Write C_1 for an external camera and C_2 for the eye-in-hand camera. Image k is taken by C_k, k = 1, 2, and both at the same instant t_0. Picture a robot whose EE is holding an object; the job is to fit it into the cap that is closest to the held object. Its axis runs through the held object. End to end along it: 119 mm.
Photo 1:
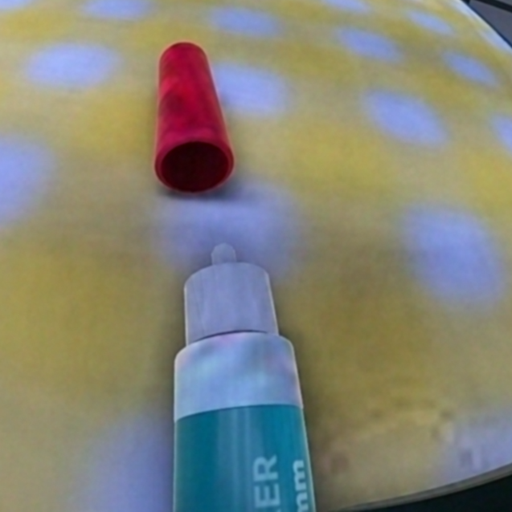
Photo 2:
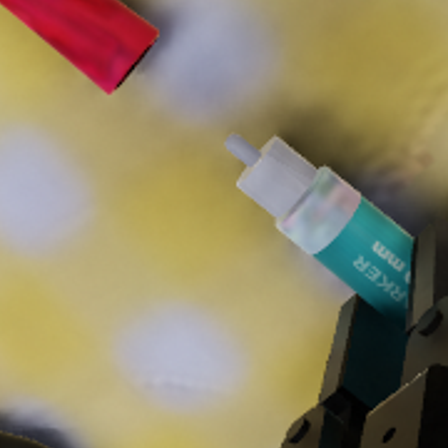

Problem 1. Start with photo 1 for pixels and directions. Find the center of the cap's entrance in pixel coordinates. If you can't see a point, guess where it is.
(194, 167)
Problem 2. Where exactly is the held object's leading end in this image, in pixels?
(222, 245)
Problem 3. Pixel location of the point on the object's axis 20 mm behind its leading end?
(235, 366)
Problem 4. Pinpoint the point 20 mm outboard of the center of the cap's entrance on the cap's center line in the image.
(203, 248)
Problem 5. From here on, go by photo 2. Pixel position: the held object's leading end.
(227, 137)
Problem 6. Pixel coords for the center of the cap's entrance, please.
(135, 64)
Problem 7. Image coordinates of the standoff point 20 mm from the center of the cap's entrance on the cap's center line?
(214, 126)
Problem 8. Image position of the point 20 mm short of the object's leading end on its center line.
(306, 201)
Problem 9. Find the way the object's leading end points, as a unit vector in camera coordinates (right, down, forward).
[-0.78, -0.62, -0.08]
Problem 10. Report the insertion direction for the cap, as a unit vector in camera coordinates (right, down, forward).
[-0.78, -0.62, -0.07]
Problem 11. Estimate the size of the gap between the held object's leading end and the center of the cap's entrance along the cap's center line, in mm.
23
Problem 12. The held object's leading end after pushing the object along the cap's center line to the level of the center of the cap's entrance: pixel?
(133, 63)
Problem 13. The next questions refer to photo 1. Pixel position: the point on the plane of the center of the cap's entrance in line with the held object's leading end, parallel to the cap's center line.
(208, 149)
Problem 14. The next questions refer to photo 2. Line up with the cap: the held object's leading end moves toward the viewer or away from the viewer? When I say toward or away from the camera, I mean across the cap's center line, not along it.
Away
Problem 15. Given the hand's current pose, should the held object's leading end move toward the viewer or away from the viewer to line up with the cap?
Away
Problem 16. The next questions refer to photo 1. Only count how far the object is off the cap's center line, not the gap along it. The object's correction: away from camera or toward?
Away from the camera.
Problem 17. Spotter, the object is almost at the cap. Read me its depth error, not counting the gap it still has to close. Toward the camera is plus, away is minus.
+4 mm
